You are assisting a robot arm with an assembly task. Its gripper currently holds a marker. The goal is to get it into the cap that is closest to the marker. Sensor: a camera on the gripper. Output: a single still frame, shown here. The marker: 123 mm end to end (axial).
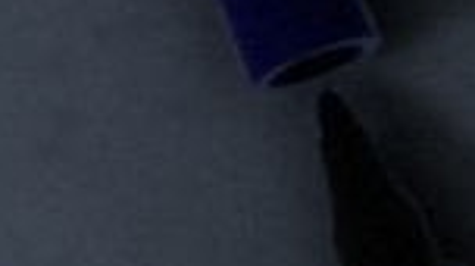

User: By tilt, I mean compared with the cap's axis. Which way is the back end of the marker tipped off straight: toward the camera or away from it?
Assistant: The back end is tipped toward the camera.

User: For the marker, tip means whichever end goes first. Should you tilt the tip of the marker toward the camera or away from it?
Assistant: toward

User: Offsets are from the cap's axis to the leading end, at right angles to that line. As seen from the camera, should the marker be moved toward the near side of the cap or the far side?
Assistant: near
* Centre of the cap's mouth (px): (316, 65)
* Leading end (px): (324, 91)
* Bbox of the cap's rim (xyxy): [268, 44, 363, 86]
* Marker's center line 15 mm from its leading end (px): (361, 189)
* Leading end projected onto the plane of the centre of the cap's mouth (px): (317, 73)
